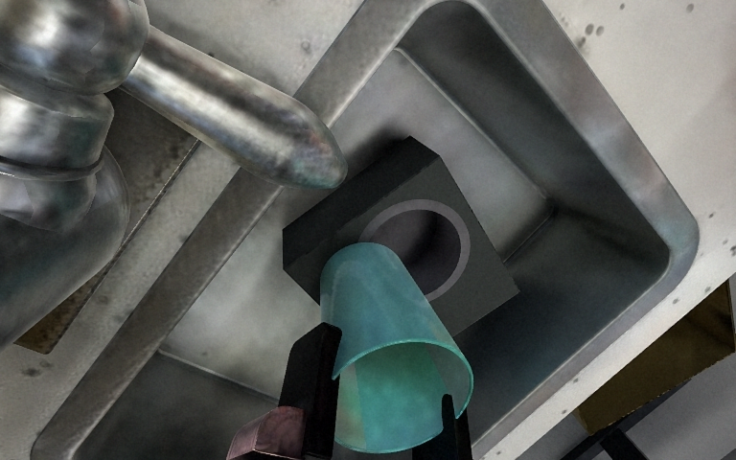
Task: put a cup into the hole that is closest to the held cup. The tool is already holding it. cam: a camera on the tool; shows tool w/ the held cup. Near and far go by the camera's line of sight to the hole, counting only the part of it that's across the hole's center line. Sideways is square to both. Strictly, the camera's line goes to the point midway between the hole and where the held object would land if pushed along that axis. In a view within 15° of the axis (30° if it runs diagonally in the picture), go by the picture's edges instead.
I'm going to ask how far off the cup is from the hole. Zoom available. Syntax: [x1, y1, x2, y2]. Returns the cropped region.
[160, 150, 470, 460]
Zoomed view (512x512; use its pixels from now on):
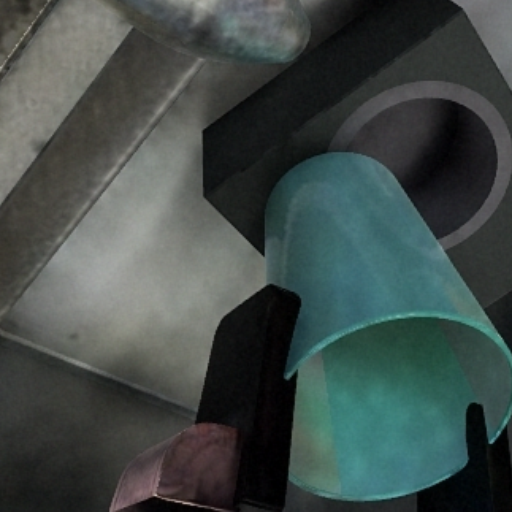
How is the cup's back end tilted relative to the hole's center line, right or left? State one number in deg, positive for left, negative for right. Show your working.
Leading end at [334, 212]
50 mm back along its center line: [379, 348]
If it were straight, that would be at [382, 344]
The difference has a component of 4.7 px left
At about 4.93 px/mm, that's 4.7 / 4.93 = 1.0 mm
Its back end leans asin(1.0 / 50) = 1° that way, so its leading end points right
Final answer: 1
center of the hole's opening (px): [419, 175]
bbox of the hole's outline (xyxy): [337, 98, 497, 245]
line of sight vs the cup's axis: 35°
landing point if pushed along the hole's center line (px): [334, 211]
